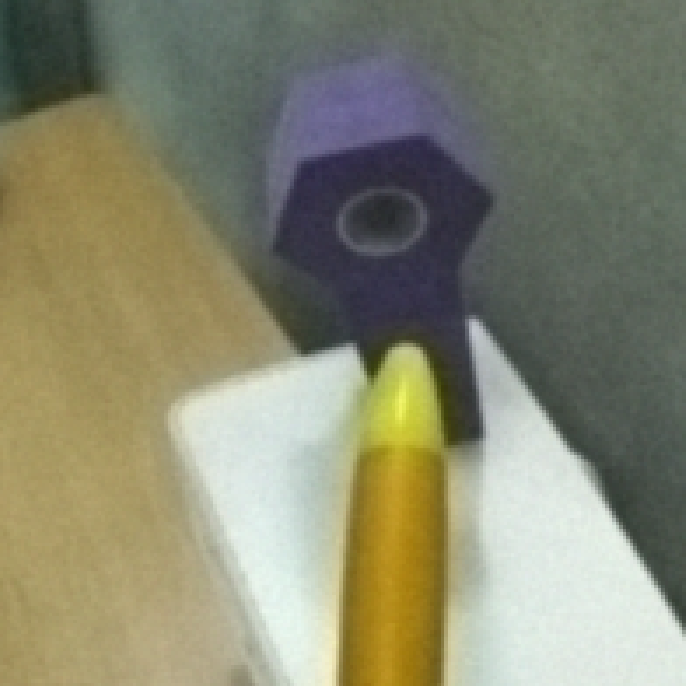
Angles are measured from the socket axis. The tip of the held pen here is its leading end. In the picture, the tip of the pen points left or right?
right
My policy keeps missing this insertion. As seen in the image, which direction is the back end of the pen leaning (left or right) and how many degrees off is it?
Left, 11 degrees
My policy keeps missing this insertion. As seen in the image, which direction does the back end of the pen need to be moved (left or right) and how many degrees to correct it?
Right, 11 degrees
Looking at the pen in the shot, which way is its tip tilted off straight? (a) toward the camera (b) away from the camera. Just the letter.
a
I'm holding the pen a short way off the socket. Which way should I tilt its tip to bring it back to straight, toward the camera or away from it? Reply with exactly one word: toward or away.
away
